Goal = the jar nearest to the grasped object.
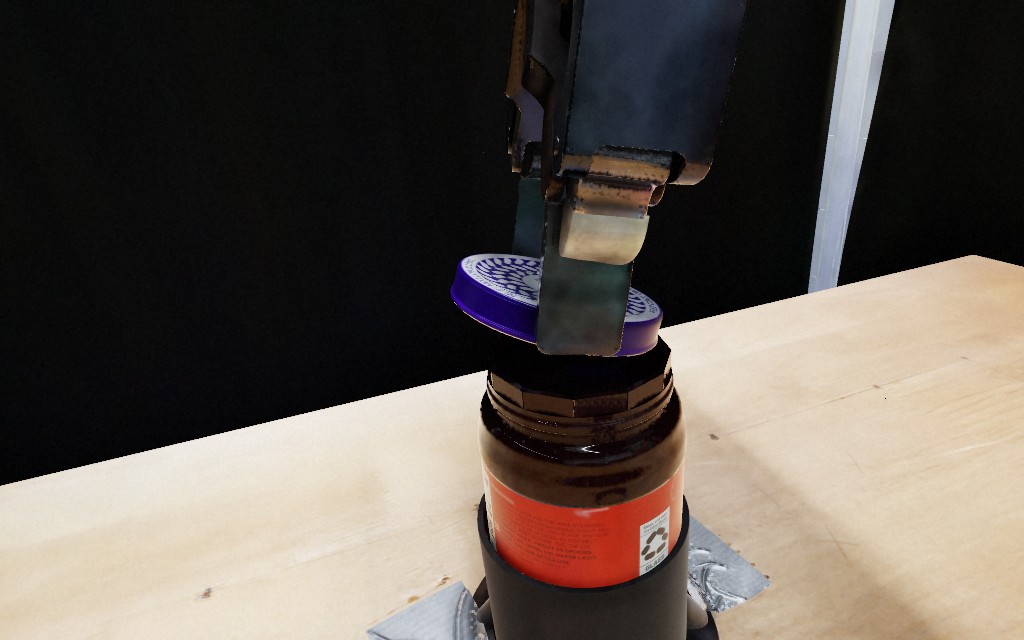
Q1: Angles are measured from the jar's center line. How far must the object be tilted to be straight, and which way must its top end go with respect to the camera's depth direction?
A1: 7 degrees, top end toward the camera
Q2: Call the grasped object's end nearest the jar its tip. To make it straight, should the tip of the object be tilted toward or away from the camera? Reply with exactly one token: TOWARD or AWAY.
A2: AWAY
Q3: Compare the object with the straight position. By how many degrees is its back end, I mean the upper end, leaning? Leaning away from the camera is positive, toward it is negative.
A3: +7°
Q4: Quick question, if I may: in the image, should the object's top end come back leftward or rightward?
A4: It should come back 16° leftward.
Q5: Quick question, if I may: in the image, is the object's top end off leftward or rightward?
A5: It is off 16° rightward.
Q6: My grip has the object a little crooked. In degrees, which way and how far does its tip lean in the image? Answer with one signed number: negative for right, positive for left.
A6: 16°
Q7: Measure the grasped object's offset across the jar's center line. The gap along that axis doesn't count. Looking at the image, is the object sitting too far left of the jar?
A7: Yes
